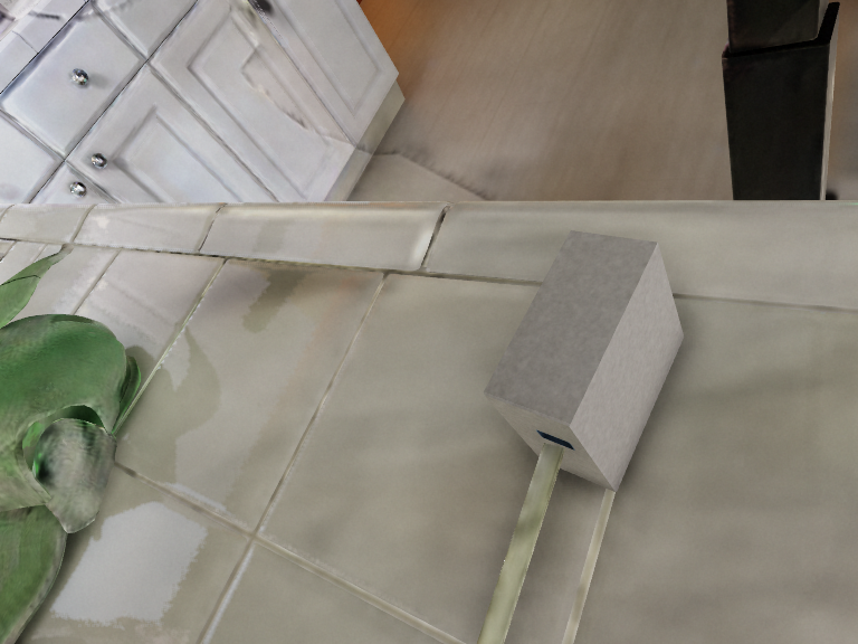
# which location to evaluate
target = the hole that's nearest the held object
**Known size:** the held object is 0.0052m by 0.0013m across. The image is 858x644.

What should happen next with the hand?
Swing the held object's rear end 7° left and 6° farther from the camera, pivoting on its leading end. Turn it 4° counterclockwise, as seen from its rear end. Then slide it straight in.
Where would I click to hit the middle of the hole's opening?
(555, 439)
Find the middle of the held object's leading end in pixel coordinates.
(554, 446)
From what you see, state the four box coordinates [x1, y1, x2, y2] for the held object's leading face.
[543, 442, 565, 450]
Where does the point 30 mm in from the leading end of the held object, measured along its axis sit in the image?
(513, 573)
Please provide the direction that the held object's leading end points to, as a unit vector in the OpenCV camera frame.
[0.39, -0.82, 0.41]
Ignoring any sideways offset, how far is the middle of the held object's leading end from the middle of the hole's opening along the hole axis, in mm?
1.4 mm
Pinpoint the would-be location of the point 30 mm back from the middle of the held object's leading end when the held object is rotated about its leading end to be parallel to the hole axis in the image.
(496, 566)
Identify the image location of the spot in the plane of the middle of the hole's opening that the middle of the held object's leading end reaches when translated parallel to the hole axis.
(557, 440)
